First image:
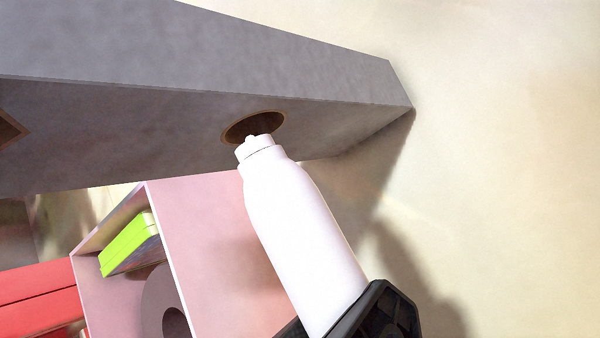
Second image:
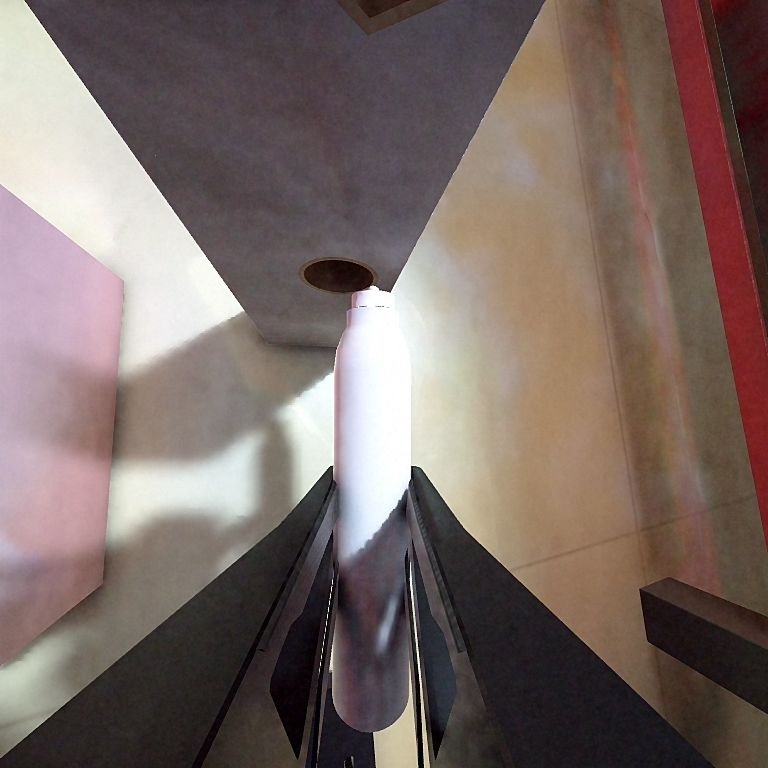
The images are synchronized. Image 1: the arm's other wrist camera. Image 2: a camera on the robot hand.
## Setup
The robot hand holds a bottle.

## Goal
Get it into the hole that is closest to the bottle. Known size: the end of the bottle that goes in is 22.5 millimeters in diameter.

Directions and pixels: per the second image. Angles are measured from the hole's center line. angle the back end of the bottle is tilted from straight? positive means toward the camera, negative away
-7.2°
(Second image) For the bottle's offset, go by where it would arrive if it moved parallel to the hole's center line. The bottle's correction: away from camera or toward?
Away from the camera.
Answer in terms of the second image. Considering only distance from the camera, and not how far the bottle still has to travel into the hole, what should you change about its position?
Move it farther from the camera
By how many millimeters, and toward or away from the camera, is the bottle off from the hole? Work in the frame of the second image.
12 mm toward the camera.
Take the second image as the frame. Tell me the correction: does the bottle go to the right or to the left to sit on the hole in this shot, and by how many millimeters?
To the left, 11 millimeters
